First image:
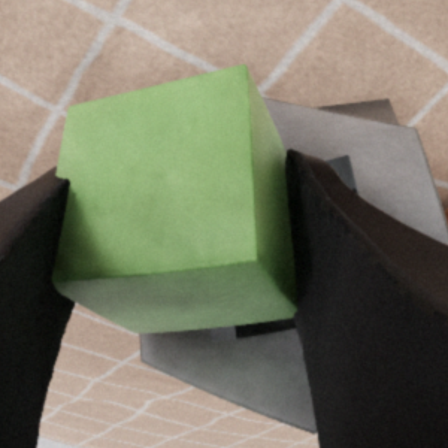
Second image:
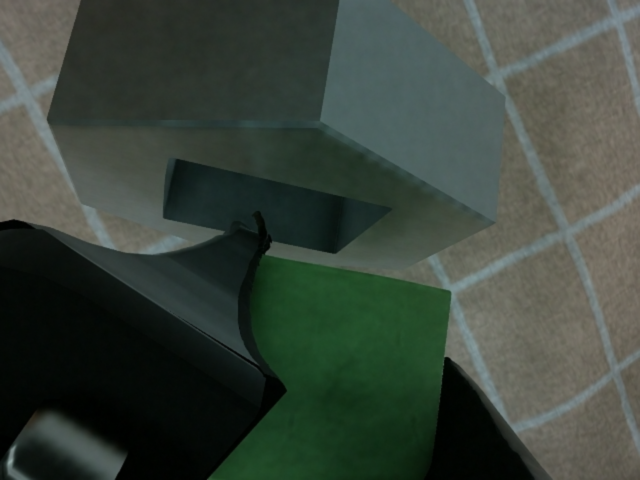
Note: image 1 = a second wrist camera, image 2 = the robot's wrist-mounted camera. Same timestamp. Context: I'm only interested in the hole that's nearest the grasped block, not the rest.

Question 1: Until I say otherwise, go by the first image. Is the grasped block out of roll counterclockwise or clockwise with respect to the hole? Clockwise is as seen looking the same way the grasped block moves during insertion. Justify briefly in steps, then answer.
Across its leading end, its midline runs from (139, 259) to (300, 235)
Matched to the hole, that would run from (139, 263) to (299, 230)
So it's rolled about 3° clockwise
Final answer: clockwise
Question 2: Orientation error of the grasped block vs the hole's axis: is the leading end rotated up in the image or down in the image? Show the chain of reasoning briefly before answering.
Leading end at (216, 249)
30 mm back along its center line: (154, 183)
If it were straight, that would be at (157, 196)
The difference has a component of 13.5 px up in the image
At about 5.82 px/mm, that's 13.5 / 5.82 = 2.3 mm
Its tail end leans asin(2.3 / 30) = 4° that way, so its leading end points down in the image
Final answer: down
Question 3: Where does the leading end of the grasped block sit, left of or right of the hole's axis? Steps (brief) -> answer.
Leading end at (216, 249), hole at (284, 248)
Gap along the axis ≈ 9.2 mm
Pushed straight in, it lands at (229, 260)
Its miss has a component of 55.2 px left
Scale that way ≈ 4.52 px/mm
Offset = 55.2 / 4.52 = 12.2 mm
Final answer: left
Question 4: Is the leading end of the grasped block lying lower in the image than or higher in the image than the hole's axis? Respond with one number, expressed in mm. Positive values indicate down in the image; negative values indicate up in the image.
+1.6
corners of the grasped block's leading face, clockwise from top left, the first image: (142, 190), (291, 162), (308, 317), (136, 335)
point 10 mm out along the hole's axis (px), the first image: (274, 234)
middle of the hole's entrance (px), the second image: (265, 213)
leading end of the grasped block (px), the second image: (323, 275)
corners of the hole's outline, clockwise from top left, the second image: (165, 156), (394, 208), (335, 254), (162, 218)
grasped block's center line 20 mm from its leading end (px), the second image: (306, 387)
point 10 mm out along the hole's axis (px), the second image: (255, 267)
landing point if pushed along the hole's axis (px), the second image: (330, 227)
